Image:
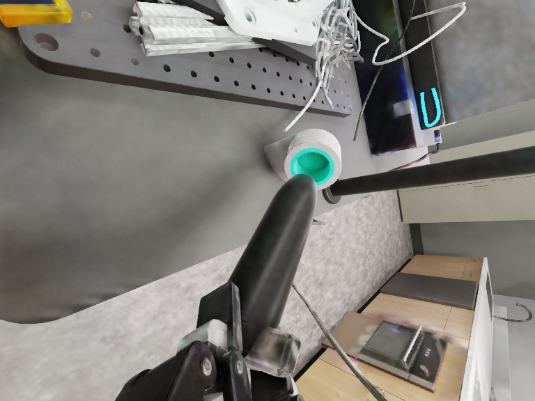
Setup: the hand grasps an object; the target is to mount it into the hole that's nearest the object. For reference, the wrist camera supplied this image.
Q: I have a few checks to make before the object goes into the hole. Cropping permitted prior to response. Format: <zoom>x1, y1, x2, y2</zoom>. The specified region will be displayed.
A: <zoom>200, 70, 430, 300</zoom>
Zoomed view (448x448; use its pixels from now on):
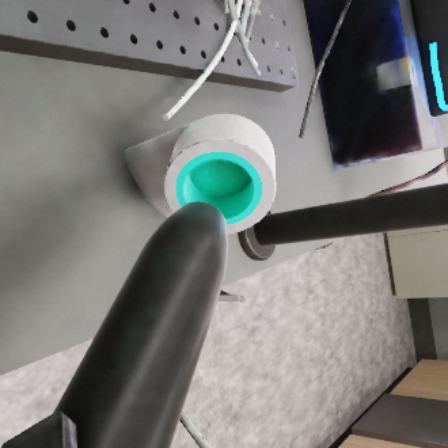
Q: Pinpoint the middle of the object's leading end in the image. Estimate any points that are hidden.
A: [201, 220]
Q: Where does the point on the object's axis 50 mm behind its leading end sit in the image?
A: [171, 292]
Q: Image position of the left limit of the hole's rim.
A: [182, 186]
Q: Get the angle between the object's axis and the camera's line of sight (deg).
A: 41°
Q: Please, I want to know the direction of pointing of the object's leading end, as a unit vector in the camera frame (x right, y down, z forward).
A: [0.37, -0.66, 0.65]
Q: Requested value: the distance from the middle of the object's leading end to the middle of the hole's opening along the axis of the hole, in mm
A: 27 mm
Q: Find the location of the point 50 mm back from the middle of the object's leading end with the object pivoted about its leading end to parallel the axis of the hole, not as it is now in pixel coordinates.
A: [189, 289]
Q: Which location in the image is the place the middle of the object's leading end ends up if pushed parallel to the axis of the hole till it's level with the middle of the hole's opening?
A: [207, 192]
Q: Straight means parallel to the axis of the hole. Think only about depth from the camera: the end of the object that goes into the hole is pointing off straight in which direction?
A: Toward the camera
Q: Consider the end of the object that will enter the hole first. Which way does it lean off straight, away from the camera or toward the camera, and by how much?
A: Toward the camera, 5°
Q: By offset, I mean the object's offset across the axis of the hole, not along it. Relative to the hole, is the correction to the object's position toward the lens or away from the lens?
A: Toward the lens
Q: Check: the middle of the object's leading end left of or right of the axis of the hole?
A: left
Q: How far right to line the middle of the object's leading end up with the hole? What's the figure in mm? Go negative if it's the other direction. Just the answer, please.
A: 6
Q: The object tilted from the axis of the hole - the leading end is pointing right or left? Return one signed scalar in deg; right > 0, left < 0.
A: 9
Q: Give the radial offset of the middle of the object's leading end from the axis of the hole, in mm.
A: 6 mm
